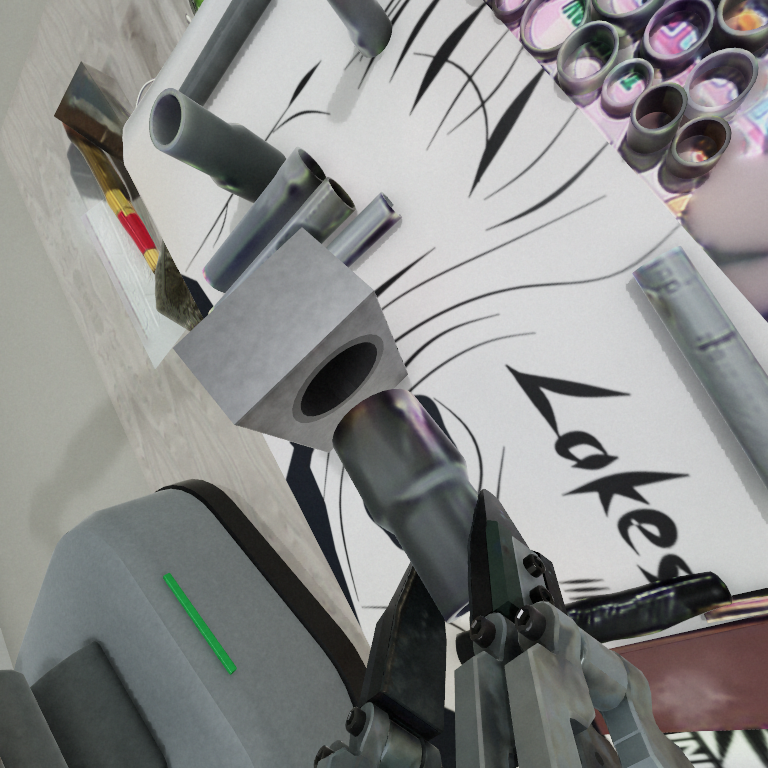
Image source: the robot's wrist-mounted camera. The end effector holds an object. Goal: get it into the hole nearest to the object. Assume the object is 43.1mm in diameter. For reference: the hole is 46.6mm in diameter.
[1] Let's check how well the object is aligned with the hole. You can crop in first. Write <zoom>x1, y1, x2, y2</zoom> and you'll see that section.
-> <zoom>230, 240, 600, 610</zoom>
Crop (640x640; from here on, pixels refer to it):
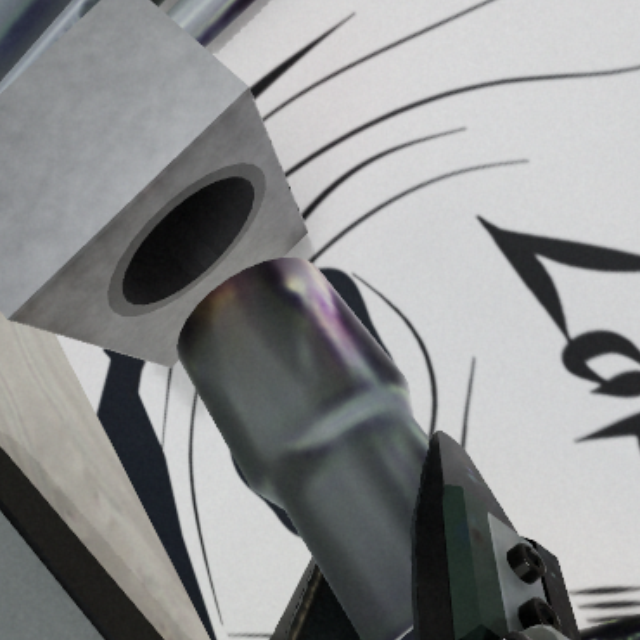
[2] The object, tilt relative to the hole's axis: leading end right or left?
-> Right
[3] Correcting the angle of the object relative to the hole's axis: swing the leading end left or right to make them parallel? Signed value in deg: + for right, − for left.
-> -8
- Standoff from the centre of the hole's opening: 27.8 mm
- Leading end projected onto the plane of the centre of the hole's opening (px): x=184, y=249
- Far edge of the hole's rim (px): x=212, y=265
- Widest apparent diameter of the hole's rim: 171 px
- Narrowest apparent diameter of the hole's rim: 67 px
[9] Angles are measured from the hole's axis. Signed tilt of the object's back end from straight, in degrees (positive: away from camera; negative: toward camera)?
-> -17°
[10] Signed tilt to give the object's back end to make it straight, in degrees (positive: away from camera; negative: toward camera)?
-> +17°
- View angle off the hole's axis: 67°
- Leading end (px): x=253, y=319
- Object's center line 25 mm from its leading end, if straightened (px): x=320, y=389
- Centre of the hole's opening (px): x=191, y=243
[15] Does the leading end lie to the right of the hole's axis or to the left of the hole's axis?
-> Left
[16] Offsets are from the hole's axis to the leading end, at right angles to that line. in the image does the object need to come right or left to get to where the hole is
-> right
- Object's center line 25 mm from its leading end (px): x=303, y=394
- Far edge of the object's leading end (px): x=278, y=350
